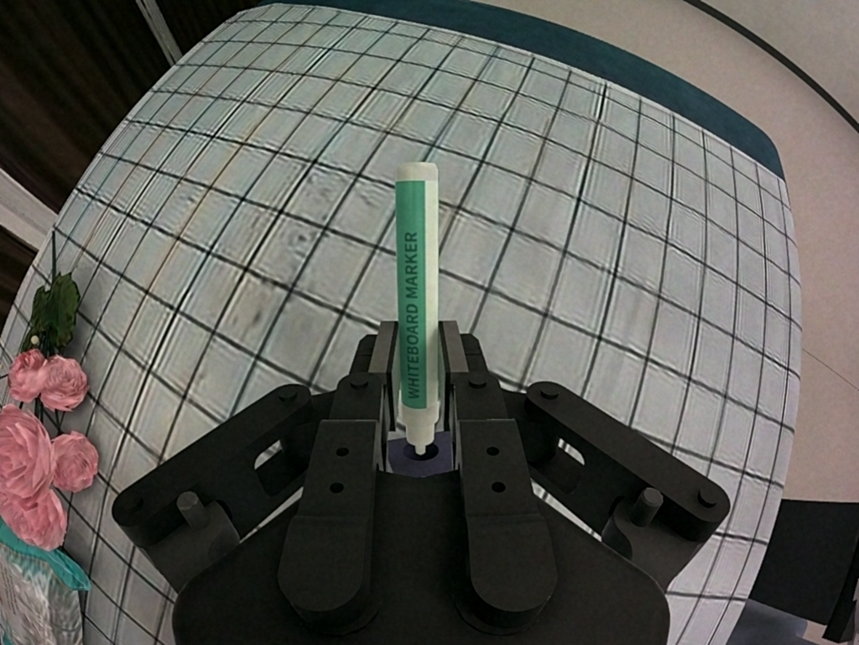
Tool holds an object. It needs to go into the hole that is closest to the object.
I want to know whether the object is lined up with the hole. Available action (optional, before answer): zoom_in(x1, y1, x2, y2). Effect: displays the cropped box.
zoom_in(350, 370, 520, 540)
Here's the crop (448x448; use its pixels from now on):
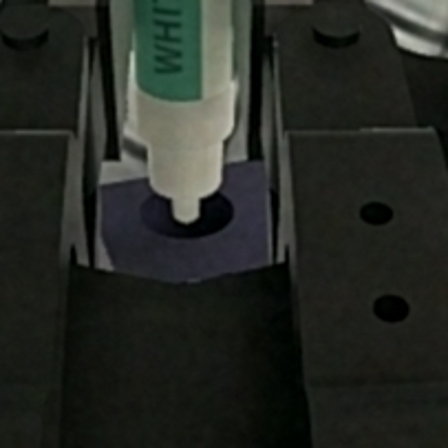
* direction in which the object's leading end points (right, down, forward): [0.00, 0.95, 0.31]
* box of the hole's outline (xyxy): [139, 185, 234, 239]
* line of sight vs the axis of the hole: 56°
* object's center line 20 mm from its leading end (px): (184, 119)
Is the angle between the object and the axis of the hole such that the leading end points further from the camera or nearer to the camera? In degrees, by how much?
further, 3°
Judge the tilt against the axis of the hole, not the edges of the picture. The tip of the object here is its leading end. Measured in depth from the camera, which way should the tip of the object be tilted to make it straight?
Toward the camera
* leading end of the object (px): (186, 223)
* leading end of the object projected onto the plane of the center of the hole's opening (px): (186, 235)
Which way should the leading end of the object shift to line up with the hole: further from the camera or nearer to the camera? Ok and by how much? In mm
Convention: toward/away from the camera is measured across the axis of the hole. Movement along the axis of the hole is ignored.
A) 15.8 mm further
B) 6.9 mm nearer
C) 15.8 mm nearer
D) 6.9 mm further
D
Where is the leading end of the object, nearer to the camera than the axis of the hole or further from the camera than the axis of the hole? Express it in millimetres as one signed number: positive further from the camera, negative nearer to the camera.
-6.9
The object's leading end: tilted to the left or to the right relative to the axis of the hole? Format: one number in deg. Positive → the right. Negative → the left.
0
